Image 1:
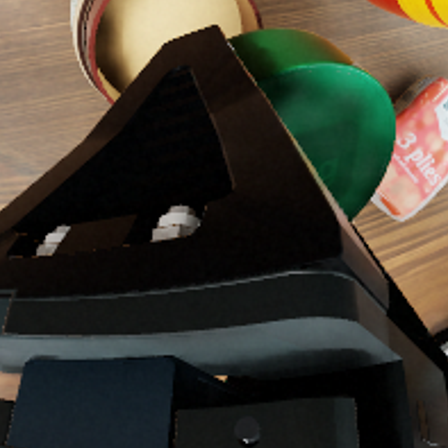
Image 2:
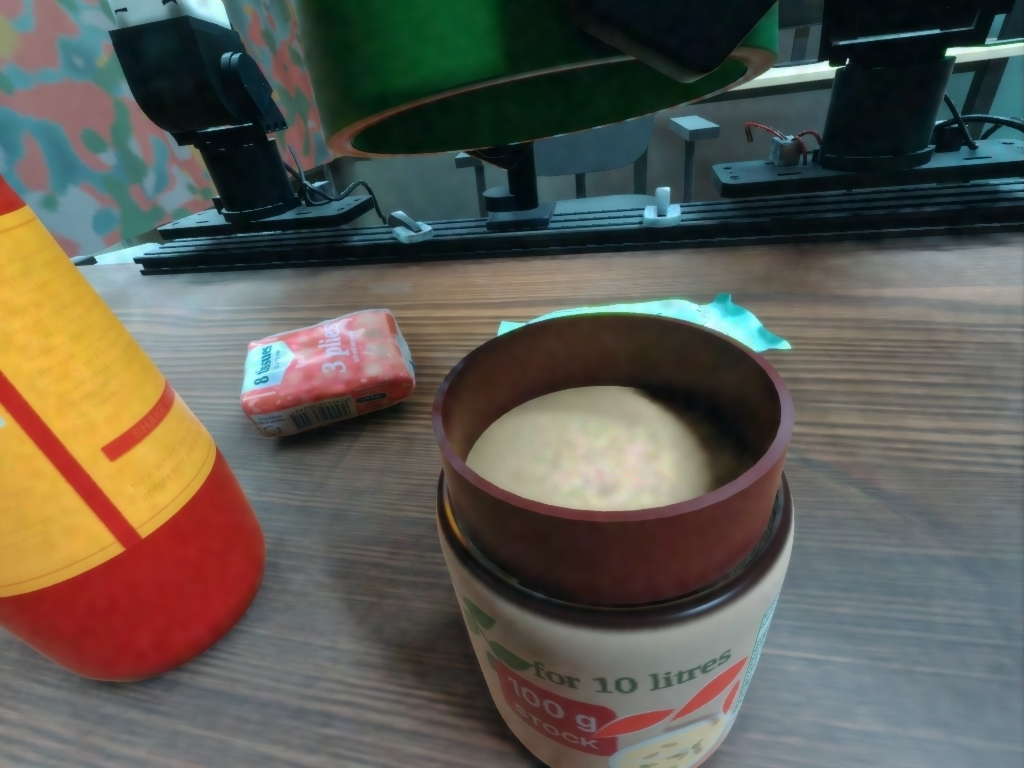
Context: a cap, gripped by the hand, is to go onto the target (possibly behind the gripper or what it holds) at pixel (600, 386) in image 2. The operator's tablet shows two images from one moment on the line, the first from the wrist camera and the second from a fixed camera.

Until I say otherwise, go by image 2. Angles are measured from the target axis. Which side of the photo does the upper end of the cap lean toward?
The left.

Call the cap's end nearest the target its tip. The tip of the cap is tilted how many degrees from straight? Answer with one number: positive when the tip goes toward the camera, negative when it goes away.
+11.9°

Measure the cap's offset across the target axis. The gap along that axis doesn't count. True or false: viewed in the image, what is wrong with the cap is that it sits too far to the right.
False

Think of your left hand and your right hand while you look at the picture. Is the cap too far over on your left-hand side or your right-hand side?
It's too far over on the left-hand side.

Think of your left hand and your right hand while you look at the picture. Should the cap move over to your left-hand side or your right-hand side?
It should move over to the right-hand side.

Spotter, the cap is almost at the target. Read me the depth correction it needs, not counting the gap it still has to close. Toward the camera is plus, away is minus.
+19 mm

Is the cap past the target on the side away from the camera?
Yes

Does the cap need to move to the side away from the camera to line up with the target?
No
